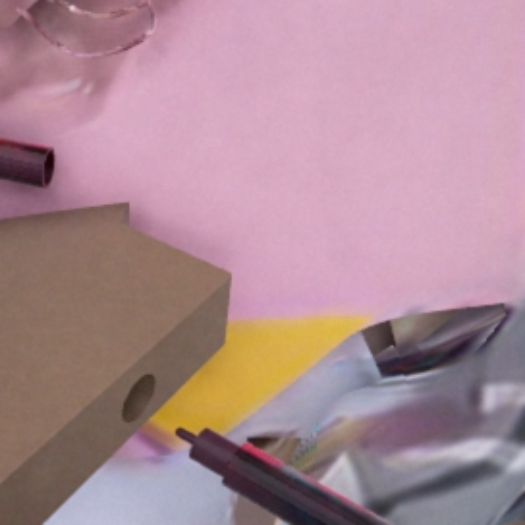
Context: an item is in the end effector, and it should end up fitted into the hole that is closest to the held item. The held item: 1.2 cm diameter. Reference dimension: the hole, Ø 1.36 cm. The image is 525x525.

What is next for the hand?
Move the item 2.4 mm up in the image and 5.8 mm toward the camera. Then slide it straight in.
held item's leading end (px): (176, 429)
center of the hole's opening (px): (139, 398)
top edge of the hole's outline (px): (152, 374)
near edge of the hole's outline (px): (128, 392)
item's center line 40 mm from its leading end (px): (315, 509)
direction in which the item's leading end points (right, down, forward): [-0.83, -0.43, 0.36]
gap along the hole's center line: 10.5 mm
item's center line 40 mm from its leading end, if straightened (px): (316, 508)
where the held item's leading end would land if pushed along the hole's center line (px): (142, 411)
